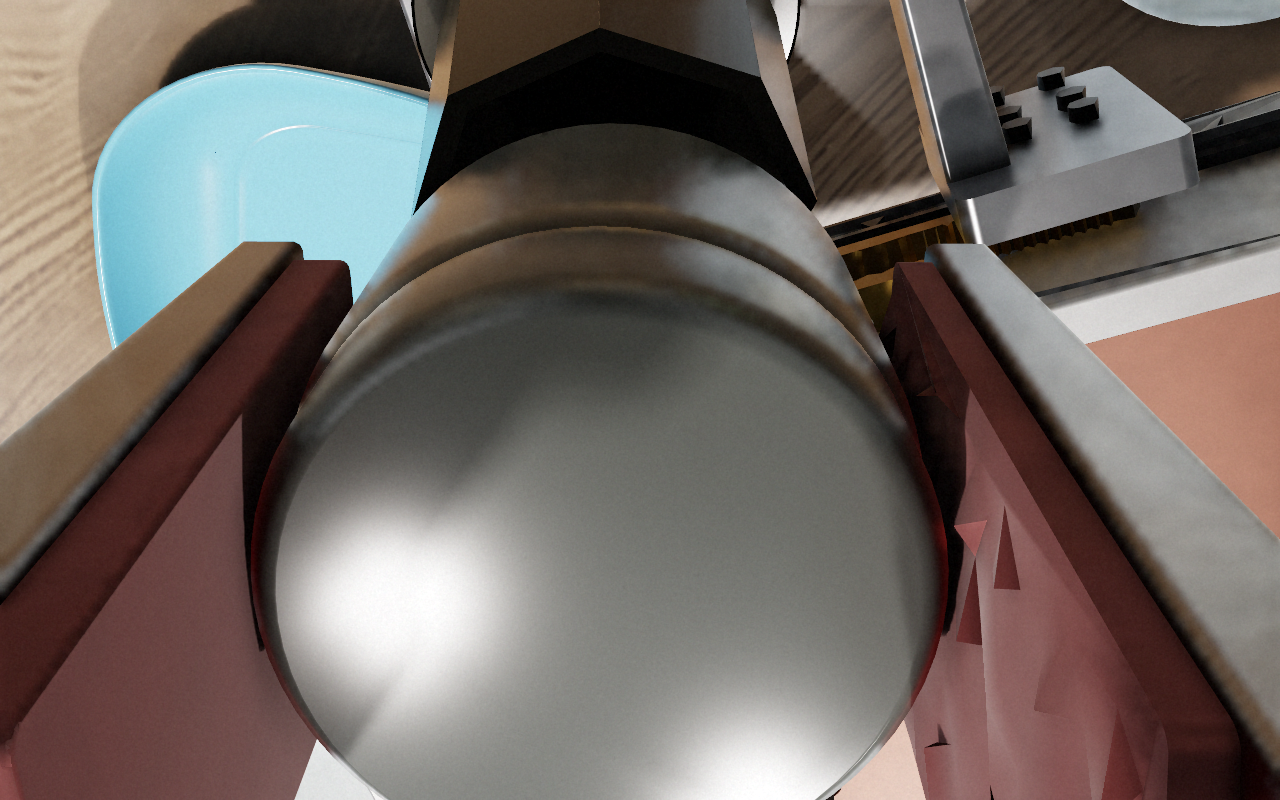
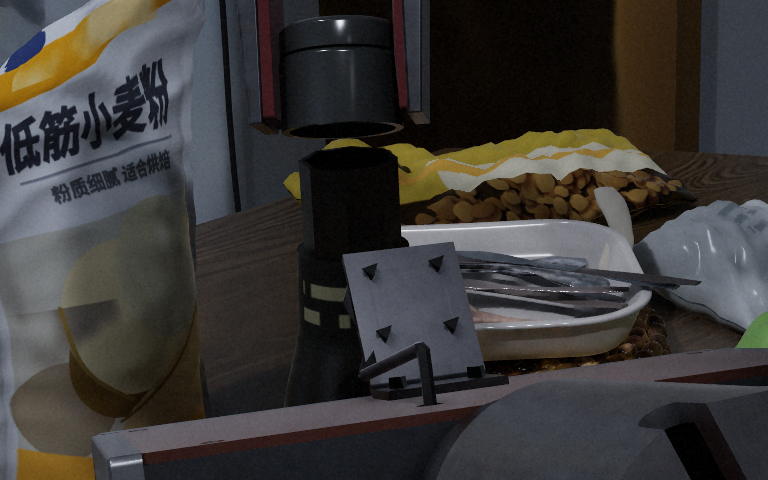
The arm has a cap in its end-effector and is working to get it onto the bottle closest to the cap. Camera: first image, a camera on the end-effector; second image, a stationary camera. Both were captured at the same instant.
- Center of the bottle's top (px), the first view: (613, 212)
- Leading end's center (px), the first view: (615, 375)
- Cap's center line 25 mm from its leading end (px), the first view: (599, 594)
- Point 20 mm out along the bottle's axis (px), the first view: (622, 443)
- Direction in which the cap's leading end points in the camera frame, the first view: [0.01, -0.40, 0.92]
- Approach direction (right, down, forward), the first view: [-0.04, -0.71, 0.70]
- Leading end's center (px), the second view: (342, 130)
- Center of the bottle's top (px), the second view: (348, 158)
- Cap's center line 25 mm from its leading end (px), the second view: (337, 34)
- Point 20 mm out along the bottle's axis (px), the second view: (343, 83)
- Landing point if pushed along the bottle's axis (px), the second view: (344, 164)
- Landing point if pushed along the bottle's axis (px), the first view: (612, 282)
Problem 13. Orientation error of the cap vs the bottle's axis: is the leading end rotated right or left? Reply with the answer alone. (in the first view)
Right
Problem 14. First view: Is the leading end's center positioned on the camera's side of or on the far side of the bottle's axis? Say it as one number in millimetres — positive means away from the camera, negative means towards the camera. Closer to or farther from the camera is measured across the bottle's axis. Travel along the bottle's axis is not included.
5.8
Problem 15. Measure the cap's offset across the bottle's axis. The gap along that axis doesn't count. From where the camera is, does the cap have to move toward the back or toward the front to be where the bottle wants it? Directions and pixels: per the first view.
front
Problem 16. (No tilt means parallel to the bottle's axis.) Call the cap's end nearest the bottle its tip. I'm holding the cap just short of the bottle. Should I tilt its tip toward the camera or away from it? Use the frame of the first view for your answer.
Toward the camera.
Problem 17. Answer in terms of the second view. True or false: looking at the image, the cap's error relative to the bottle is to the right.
False
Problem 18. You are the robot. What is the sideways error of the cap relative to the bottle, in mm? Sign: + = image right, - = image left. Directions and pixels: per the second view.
-0.9 mm
